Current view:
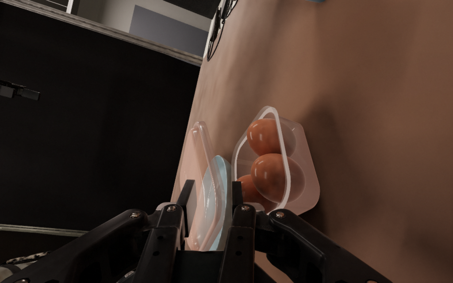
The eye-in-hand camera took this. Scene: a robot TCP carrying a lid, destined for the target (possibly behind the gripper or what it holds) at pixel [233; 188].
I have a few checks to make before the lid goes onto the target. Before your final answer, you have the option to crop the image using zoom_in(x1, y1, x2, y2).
zoom_in(100, 70, 300, 270)
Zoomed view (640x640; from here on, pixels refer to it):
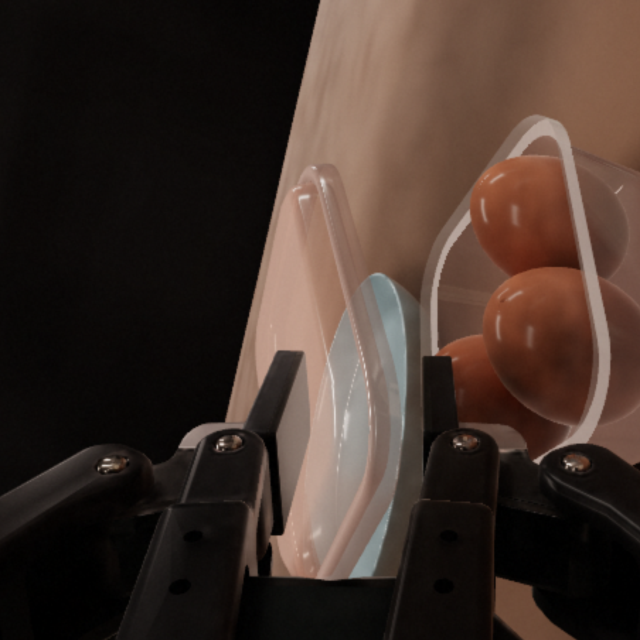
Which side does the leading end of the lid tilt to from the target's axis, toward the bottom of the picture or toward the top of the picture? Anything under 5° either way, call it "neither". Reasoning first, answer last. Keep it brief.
Leading end at [325, 374]
10 mm back along its center line: [292, 377]
If it were straight, that would be at [292, 369]
The difference has a component of 7.3 px toward the bottom of the picture
At about 3.53 px/mm, that's 7.3 / 3.53 = 2.1 mm
Its rear end leans asin(2.1 / 10) = 12° that way, so its leading end points toward the top of the picture
Answer: up
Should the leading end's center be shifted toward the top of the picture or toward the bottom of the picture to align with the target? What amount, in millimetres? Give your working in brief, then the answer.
Leading end at [325, 374], target at [427, 380]
Gap along the axis ≈ 30.6 mm
Pushed straight on, it lands at [421, 389]
Its miss has a component of 10.4 px toward the bottom of the picture
Scale that way ≈ 3.34 px/mm
Offset = 10.4 / 3.34 = 3.1 mm
Answer: 3.1 mm up
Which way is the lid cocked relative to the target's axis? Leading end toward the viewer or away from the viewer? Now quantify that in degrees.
3° away
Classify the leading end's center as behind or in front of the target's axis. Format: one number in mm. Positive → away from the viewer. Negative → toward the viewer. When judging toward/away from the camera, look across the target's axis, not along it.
3.9
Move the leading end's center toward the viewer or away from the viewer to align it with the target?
toward
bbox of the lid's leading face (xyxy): [279, 131, 419, 621]
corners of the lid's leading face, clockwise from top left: [328, 131], [419, 452], [323, 621], [279, 336]
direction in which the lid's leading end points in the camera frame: [0.93, 0.02, 0.36]
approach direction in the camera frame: [0.93, 0.21, 0.28]
